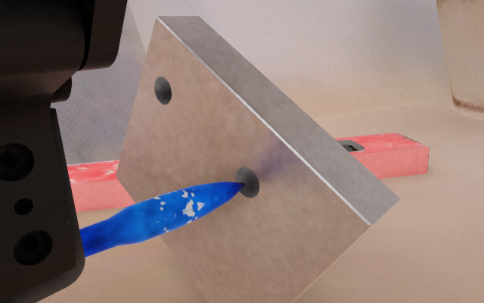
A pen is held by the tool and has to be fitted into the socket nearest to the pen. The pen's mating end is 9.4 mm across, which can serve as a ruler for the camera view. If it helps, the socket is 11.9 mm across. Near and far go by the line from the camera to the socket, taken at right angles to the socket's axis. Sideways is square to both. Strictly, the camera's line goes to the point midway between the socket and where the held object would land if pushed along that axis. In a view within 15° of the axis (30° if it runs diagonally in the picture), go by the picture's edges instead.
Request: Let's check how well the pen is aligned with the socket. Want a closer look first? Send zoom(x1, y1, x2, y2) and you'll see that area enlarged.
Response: zoom(150, 110, 280, 240)
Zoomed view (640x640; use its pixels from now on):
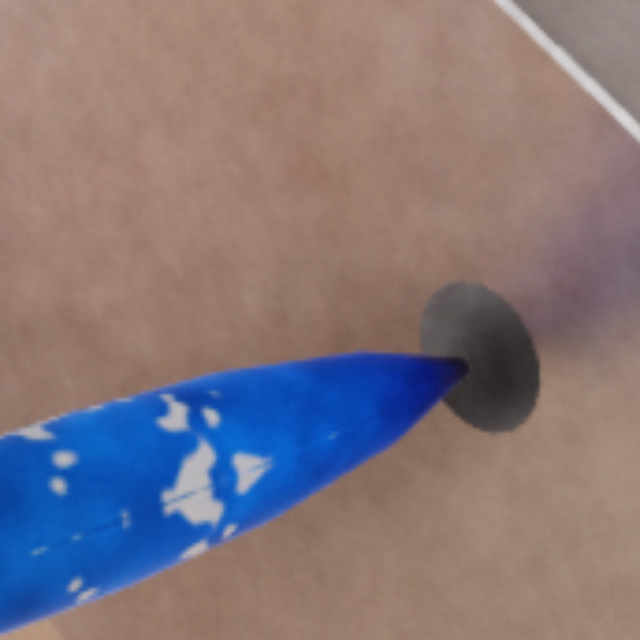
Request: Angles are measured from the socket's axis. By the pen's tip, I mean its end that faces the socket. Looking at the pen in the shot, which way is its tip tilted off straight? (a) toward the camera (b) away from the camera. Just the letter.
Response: b
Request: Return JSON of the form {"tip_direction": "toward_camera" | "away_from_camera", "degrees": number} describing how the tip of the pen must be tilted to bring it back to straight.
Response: {"tip_direction": "toward_camera", "degrees": 2.6}
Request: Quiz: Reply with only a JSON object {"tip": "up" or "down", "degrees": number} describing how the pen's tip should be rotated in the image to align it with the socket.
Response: {"tip": "up", "degrees": 4.1}
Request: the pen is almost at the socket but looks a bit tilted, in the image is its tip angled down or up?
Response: its tip is angled down.
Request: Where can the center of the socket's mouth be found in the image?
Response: (478, 357)
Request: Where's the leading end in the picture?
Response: (462, 366)
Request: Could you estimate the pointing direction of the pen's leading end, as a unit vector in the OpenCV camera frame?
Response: [0.67, -0.18, 0.72]
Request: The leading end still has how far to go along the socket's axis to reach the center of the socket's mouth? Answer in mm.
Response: 2.1 mm
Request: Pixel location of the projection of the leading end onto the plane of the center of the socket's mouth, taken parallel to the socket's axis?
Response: (480, 358)
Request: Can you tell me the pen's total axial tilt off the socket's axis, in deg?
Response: 4.8
